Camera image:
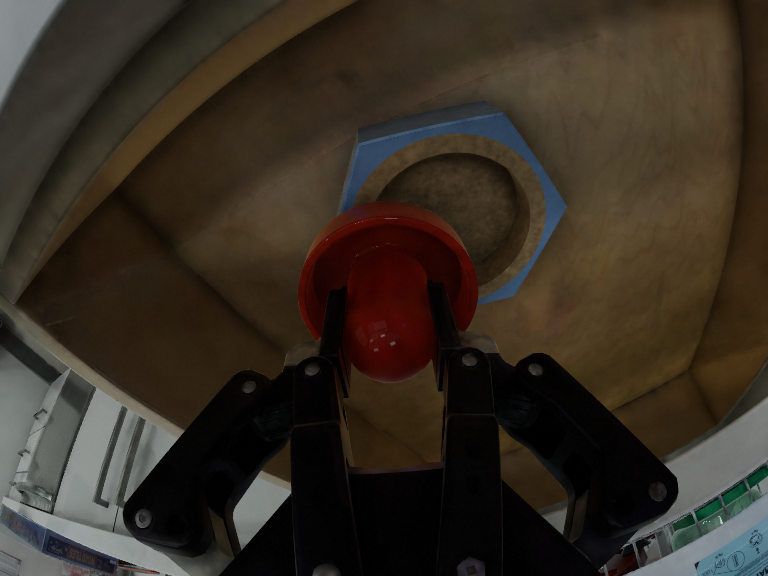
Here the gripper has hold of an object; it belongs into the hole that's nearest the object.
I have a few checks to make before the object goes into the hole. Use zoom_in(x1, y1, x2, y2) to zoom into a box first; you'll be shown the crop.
zoom_in(230, 0, 680, 450)
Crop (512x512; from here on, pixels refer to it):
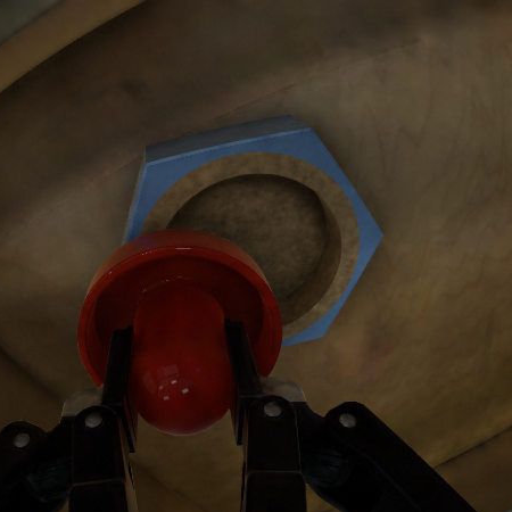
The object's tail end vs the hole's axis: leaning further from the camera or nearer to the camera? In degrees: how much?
10° nearer
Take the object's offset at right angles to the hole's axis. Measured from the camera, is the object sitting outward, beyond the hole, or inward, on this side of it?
Outward
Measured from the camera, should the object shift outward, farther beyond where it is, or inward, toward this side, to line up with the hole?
Inward
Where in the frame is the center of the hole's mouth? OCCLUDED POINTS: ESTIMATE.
[252, 264]
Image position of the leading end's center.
[179, 317]
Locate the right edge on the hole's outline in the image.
[341, 244]
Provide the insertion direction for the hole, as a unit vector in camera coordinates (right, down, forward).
[-0.06, -0.65, 0.76]
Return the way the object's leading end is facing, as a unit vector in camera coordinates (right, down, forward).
[-0.02, -0.52, 0.85]
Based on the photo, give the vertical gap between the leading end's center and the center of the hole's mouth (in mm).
8
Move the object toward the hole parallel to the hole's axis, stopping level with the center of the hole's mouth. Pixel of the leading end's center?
[177, 304]
